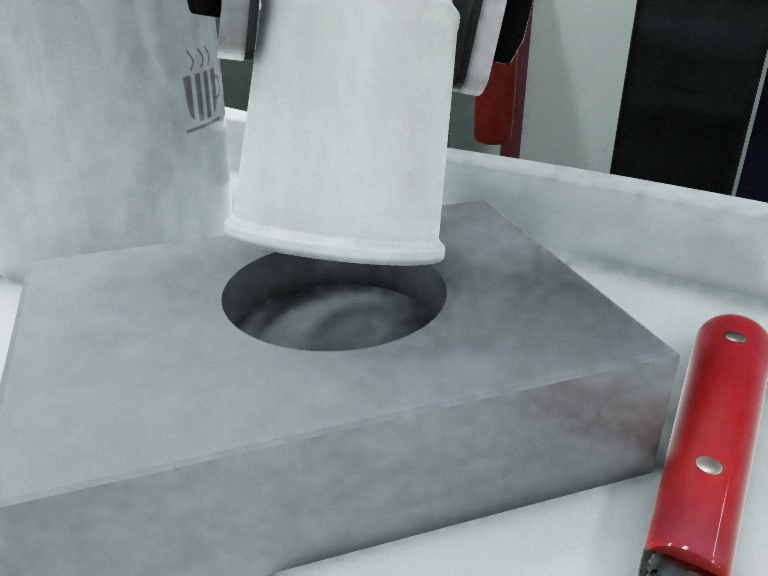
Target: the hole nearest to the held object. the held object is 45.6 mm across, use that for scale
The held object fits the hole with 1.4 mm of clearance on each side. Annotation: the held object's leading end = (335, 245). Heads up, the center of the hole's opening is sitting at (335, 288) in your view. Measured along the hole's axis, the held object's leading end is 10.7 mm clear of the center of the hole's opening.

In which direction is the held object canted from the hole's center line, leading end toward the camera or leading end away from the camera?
toward
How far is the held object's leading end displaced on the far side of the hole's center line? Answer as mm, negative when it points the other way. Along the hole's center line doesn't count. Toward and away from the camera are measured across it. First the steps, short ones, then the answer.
Leading end at (335, 245), hole at (335, 288)
Gap along the axis ≈ 10.7 mm
Pushed straight in, it lands at (337, 290)
Its miss has a component of 1.7 px toward the camera
Scale that way ≈ 2.23 px/mm
Offset = 1.7 / 2.23 = 0.8 mm
Final answer: -0.8
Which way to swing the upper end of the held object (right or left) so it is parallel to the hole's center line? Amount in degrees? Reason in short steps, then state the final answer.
Leading end at (335, 245)
30 mm back along its center line: (351, 98)
If it were straight, that would be at (329, 100)
The difference has a component of 23.3 px right
At about 5.15 px/mm, that's 23.3 / 5.15 = 4.5 mm
Its upper end leans asin(4.5 / 30) = 9° that way, so its leading end points left
Final answer: left, 9°
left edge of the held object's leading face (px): (224, 232)
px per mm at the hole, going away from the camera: 2.2
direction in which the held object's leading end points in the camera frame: [-0.12, 0.98, 0.17]
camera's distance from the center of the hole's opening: 15.3 cm
